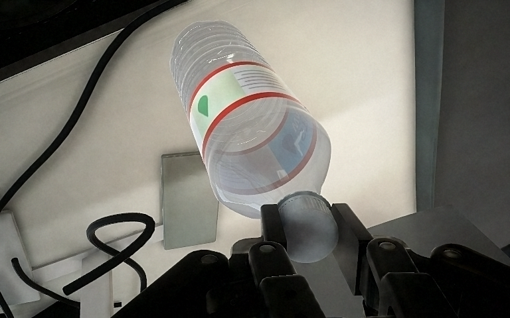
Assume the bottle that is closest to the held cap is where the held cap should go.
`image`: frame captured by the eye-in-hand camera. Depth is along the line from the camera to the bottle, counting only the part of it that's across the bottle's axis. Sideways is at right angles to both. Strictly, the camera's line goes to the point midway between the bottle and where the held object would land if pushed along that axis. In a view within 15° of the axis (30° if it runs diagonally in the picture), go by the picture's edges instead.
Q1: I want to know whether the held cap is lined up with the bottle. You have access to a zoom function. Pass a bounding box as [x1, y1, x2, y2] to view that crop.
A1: [240, 140, 350, 250]
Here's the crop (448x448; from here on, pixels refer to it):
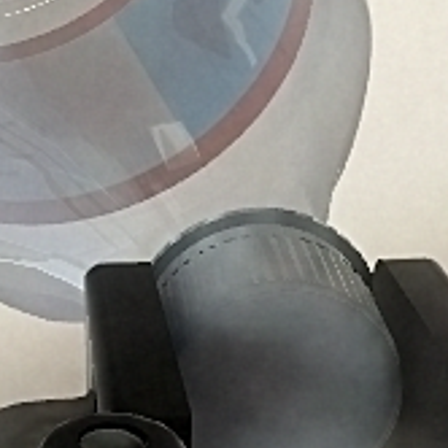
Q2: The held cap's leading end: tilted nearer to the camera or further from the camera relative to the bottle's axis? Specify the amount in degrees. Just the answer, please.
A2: Further, 22°
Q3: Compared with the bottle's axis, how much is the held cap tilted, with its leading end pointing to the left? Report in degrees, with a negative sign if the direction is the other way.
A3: -6
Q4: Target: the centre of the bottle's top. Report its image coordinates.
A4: (232, 284)
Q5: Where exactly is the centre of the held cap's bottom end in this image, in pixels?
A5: (253, 318)
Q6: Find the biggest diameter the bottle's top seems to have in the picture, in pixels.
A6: 211 px
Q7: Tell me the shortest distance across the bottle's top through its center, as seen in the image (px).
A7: 134 px
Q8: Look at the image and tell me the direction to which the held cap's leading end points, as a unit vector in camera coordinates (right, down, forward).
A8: [-0.04, -0.36, 0.93]
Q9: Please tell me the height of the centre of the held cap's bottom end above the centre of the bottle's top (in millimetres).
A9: 5.7 mm
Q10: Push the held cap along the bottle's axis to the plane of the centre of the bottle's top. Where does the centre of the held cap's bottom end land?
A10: (232, 283)
